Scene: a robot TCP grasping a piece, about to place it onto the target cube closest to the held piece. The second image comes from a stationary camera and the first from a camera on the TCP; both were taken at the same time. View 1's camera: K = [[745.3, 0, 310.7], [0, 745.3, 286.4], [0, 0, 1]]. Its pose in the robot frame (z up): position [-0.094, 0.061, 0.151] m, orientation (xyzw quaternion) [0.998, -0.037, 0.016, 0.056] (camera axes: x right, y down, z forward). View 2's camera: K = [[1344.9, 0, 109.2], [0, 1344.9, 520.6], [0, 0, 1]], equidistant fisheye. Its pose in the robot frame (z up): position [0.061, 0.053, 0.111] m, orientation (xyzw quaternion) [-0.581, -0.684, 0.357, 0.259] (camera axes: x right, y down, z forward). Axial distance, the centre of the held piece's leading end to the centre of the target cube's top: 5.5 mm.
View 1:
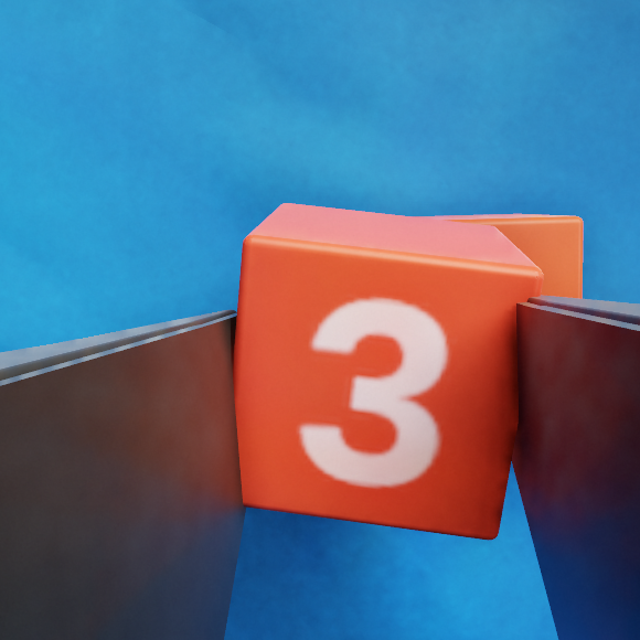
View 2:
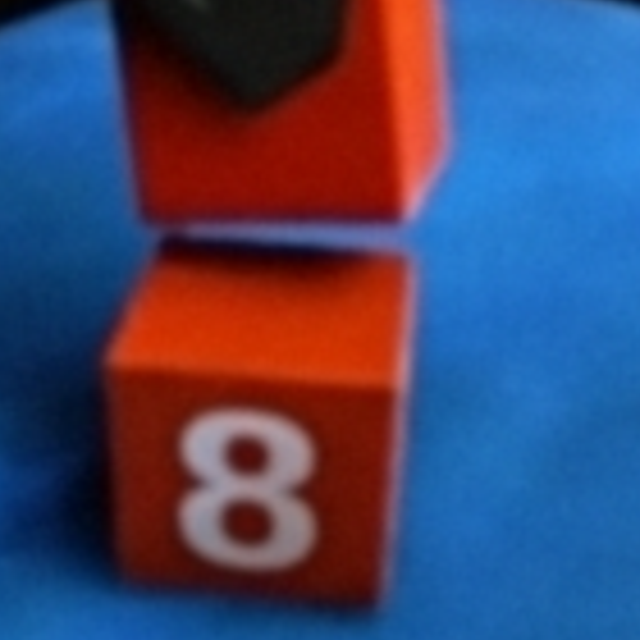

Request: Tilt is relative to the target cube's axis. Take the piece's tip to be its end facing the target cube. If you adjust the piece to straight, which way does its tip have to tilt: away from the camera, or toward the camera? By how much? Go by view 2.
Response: Away from the camera, 8 degrees
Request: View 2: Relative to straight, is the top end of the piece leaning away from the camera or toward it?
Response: It leans 8 degrees away from the camera.
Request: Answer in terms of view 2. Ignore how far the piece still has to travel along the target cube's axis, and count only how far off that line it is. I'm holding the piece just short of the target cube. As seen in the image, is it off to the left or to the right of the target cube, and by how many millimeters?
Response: To the right, 3.6 mm
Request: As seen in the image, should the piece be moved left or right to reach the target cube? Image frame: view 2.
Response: Left
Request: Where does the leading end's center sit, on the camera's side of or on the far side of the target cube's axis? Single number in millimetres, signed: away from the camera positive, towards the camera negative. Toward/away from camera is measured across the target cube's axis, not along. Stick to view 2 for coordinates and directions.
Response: 16.8
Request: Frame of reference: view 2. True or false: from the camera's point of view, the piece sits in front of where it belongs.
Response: False
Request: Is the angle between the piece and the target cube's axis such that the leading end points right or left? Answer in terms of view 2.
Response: Right
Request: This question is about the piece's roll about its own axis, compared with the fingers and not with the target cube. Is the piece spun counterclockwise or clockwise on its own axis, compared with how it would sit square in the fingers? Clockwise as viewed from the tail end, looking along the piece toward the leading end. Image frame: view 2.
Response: Clockwise
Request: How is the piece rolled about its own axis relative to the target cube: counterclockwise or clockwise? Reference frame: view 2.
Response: Clockwise
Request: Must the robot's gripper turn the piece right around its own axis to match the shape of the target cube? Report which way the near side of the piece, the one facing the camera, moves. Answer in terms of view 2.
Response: Yes
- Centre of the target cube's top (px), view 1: (485, 319)
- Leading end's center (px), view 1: (375, 318)
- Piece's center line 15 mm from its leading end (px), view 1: (374, 351)
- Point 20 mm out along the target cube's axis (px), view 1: (529, 344)
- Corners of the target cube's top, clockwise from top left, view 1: (383, 221), (586, 215), (583, 413), (386, 421)
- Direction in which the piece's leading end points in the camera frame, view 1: [0.09, -0.22, 0.97]
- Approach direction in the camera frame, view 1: [-0.04, -0.11, 0.99]
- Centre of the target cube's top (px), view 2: (269, 298)
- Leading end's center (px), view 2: (302, 188)
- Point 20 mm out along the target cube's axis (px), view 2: (268, 123)
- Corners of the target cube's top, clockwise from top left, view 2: (159, 230), (415, 247), (402, 383), (98, 359)
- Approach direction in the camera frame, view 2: [0.06, 0.79, 0.61]
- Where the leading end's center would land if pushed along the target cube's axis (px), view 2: (301, 231)
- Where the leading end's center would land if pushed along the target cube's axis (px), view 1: (370, 312)
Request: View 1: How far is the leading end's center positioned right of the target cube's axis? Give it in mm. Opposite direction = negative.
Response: -17.1
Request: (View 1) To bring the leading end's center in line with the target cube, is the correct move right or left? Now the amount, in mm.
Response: 17.1 mm right
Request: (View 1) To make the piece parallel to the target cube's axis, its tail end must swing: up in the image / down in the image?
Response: Up
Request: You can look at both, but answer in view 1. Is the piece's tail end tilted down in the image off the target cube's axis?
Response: Yes
